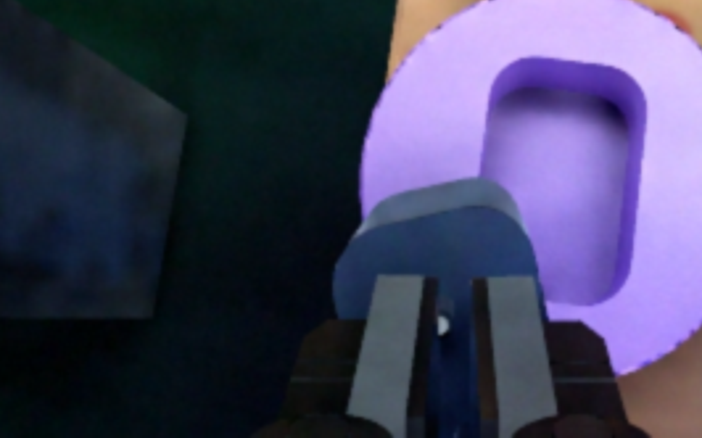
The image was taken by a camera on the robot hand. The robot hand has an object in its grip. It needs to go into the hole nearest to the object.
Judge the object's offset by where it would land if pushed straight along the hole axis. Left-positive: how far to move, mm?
-16 mm
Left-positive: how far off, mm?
16 mm
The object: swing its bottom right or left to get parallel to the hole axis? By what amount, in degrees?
Right, 0.9 degrees
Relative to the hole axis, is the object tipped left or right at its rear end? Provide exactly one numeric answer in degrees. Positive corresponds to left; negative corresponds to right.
-0.9
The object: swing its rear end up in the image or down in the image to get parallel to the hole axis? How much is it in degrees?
Up, 9.8 degrees
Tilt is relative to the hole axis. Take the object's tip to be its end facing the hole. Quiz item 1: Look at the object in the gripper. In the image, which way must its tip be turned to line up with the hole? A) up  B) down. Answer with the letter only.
B
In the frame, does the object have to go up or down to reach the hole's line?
It has to go up in the frame.
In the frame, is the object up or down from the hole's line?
It's down from the line in the frame.
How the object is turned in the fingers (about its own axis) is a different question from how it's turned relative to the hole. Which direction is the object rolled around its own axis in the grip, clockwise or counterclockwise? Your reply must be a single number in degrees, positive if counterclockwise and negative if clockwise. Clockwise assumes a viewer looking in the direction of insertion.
12.8
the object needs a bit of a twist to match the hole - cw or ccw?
cw
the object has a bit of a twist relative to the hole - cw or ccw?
ccw
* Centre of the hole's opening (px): [559, 178]
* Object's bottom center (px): [457, 304]
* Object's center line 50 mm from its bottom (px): [454, 375]
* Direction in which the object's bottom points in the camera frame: [-0.03, 0.04, 1.00]
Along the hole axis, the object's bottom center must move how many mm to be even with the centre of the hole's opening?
Hard to tell when looking along the axis: roughly 0 to 9 mm. A look from the side would help.
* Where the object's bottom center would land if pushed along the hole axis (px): [458, 304]
